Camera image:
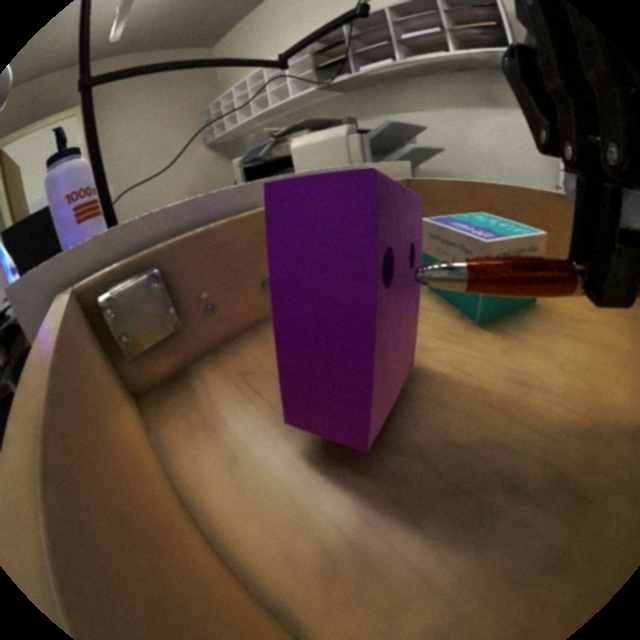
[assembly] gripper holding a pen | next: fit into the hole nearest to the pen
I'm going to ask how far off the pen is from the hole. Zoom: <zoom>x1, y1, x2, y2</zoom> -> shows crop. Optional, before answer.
<zoom>290, 120, 540, 370</zoom>
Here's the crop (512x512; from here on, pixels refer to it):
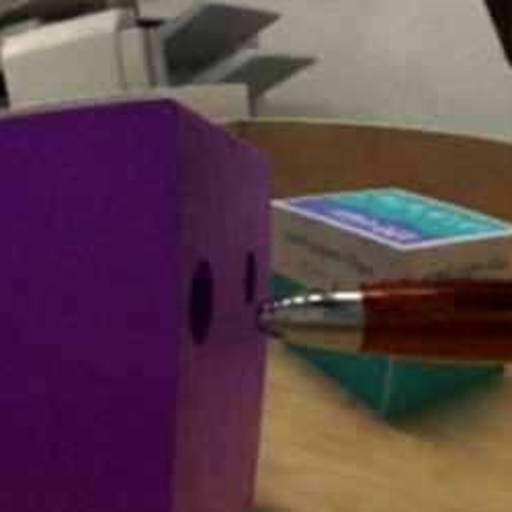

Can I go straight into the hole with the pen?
No. Swing the pen's back end 6 degrees down in the image and 13 degrees closer to the camera, pivoting on its leading end. Shift the pen 1.5 mm up in the image and 4.3 mm closer to the camera. Then slide it straight in.
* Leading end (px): (255, 318)
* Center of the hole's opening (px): (202, 302)
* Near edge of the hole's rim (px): (189, 301)
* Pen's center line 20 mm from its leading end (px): (387, 318)
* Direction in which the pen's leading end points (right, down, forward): [-0.96, 0.00, 0.29]
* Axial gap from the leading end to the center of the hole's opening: 7.0 mm
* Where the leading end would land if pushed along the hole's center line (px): (209, 313)
